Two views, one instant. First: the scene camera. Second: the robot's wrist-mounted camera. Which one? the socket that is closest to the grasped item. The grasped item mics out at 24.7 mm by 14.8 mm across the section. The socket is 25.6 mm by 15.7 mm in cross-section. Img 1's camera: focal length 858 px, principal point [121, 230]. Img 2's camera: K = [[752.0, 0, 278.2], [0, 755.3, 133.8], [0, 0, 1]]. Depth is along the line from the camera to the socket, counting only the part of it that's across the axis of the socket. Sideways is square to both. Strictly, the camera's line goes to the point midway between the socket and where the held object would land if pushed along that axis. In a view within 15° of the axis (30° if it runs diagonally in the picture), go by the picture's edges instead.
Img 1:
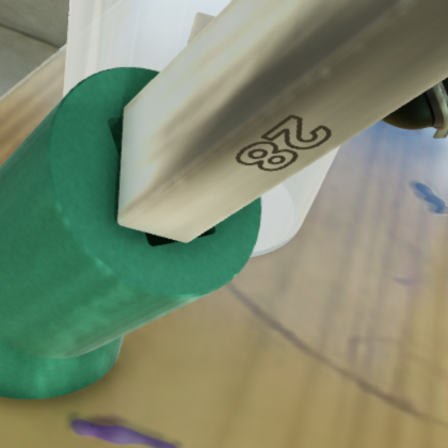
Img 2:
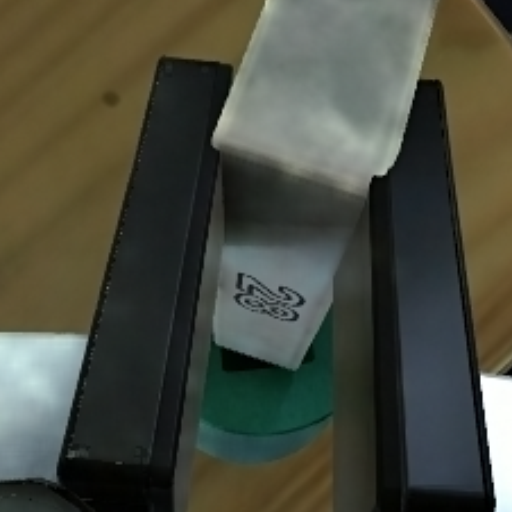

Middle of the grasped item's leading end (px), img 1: [154, 175]
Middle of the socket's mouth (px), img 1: [162, 176]
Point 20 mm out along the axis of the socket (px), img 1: [223, 130]
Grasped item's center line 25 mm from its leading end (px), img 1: [232, 112]
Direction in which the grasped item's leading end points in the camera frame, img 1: [-0.46, 0.35, 0.81]
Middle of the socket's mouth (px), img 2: [260, 293]
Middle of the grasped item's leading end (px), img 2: [276, 289]
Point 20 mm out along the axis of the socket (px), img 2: [266, 255]
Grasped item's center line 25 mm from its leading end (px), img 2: [288, 242]
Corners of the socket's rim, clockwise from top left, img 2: [210, 228], [295, 220], [315, 362], [222, 373]
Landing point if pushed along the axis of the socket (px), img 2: [275, 292]
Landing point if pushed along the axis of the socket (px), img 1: [150, 178]
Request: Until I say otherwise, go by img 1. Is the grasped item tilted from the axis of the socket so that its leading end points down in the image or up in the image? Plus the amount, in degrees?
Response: 1 degree down
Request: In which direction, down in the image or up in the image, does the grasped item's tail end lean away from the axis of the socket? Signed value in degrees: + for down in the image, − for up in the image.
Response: -1
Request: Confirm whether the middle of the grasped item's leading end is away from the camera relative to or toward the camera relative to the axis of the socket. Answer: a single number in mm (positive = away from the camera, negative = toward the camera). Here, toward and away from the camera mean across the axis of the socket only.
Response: -2.4
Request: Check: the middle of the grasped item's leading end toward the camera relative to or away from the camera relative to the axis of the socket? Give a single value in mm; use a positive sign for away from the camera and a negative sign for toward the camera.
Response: -2.4
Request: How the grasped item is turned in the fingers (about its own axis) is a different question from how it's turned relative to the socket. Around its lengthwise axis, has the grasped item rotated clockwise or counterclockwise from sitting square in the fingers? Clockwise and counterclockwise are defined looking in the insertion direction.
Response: Clockwise
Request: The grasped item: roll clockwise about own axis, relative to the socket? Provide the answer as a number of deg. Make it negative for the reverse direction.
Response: 24
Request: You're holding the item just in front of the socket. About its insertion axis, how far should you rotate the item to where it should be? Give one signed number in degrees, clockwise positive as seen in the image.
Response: -24°
